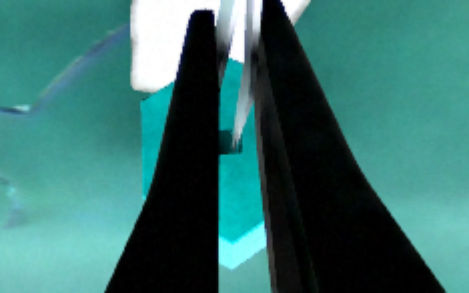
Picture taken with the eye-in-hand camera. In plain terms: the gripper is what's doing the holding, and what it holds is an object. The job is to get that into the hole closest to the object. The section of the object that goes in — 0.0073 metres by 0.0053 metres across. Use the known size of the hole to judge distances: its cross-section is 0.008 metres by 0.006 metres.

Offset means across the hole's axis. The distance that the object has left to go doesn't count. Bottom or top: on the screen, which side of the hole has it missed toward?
bottom
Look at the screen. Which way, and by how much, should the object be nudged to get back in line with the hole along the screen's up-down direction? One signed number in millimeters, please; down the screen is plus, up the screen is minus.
-5.0 mm
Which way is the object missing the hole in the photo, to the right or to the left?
It's missing it to the left.
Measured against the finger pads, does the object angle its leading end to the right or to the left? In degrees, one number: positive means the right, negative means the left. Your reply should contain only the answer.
-1
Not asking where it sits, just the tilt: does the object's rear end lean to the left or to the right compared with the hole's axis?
Right
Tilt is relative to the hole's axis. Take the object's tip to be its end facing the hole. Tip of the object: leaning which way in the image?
Left
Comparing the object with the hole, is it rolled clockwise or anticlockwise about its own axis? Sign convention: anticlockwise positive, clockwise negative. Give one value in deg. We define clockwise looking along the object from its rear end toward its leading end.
0
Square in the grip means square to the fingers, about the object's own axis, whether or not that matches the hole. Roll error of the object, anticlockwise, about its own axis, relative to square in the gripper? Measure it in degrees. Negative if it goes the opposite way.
1
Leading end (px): (221, 149)
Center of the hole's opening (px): (225, 141)
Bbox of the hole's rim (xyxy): [208, 128, 242, 155]
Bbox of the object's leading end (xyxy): [208, 146, 235, 151]
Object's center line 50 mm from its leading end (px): (233, 66)
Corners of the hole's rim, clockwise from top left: (208, 130), (240, 128), (242, 153), (209, 155)
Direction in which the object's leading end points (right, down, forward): [0.00, 0.49, 0.87]
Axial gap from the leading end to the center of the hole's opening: 12.5 mm
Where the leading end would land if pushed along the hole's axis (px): (222, 163)
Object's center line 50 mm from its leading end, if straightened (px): (219, 67)
